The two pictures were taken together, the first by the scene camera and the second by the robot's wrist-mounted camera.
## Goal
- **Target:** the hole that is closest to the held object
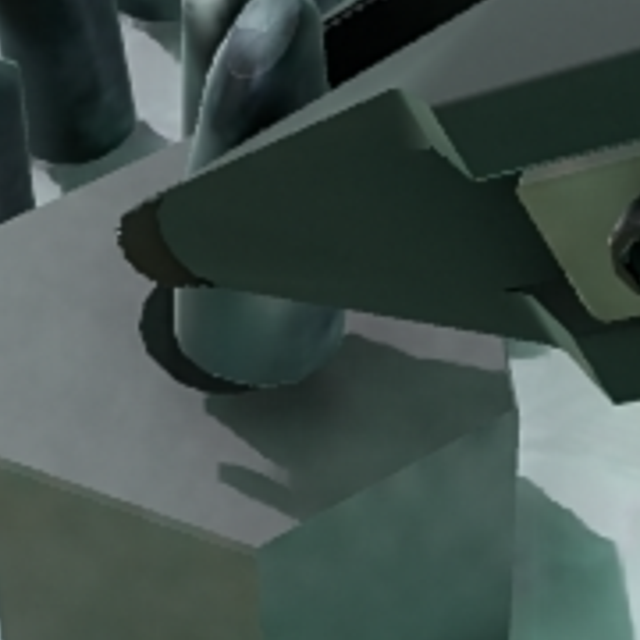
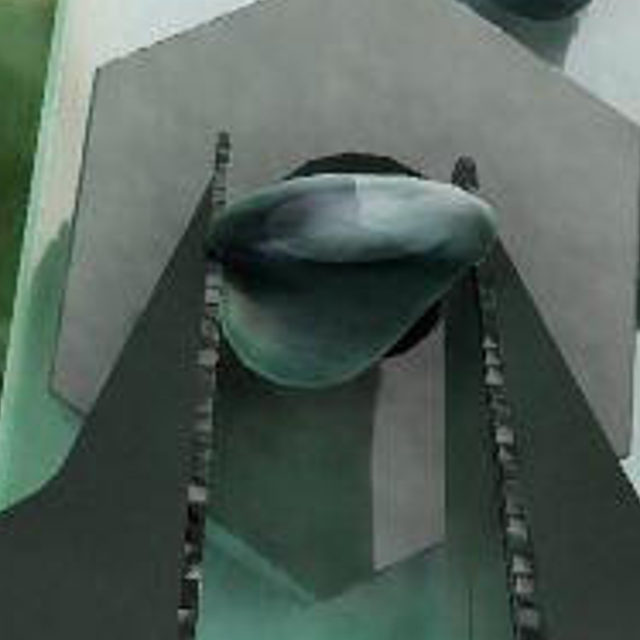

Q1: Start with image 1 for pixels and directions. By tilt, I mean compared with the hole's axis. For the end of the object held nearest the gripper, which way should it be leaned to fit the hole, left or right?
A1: left
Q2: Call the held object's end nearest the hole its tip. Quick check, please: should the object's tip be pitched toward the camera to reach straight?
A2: No
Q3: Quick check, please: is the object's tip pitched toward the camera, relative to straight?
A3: Yes
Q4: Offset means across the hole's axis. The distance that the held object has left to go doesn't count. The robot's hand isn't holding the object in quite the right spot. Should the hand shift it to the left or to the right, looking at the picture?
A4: It should shift it to the left.
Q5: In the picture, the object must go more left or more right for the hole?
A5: More left
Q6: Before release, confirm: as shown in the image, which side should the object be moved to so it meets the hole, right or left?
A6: Left
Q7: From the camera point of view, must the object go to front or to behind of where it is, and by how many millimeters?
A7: To behind, 4.0 mm
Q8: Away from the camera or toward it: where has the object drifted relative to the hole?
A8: Toward it
